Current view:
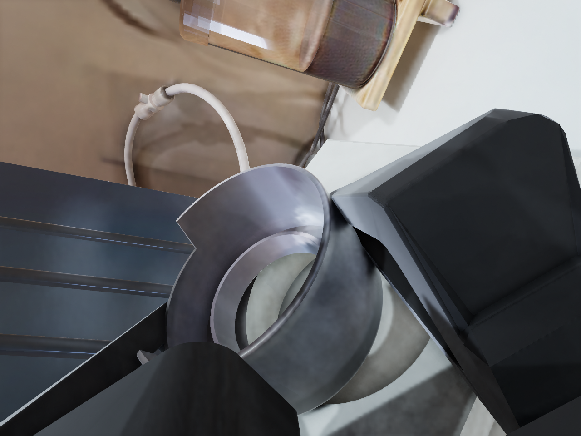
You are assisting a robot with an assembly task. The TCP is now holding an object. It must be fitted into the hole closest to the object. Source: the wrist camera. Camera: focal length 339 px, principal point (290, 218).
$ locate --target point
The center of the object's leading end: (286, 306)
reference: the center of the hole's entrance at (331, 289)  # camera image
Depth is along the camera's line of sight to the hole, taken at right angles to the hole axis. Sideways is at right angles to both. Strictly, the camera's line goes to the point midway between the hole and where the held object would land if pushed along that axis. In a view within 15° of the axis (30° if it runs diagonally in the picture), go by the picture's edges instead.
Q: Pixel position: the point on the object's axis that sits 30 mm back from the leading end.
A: (235, 263)
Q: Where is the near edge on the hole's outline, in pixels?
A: (415, 360)
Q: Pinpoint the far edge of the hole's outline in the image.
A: (279, 244)
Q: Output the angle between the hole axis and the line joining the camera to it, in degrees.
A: 37.2 degrees
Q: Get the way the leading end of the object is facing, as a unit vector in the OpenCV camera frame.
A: [0.50, 0.59, 0.63]
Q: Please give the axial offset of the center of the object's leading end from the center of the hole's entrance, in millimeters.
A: 5 mm
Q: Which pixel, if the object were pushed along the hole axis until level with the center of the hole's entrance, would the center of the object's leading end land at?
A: (292, 311)
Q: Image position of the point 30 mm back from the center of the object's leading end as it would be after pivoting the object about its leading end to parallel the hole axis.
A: (235, 263)
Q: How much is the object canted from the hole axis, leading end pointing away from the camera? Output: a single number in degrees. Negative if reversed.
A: -0.5
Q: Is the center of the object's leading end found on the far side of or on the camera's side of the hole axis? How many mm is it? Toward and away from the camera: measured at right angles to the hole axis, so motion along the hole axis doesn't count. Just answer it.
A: Far side, 6 mm
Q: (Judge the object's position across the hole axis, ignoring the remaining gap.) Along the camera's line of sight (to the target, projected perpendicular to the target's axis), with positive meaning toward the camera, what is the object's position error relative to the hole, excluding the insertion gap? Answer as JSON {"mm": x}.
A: {"mm": -6}
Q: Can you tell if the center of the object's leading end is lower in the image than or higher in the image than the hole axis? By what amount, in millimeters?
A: Lower, 15 mm
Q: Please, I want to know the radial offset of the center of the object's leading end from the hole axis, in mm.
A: 17 mm
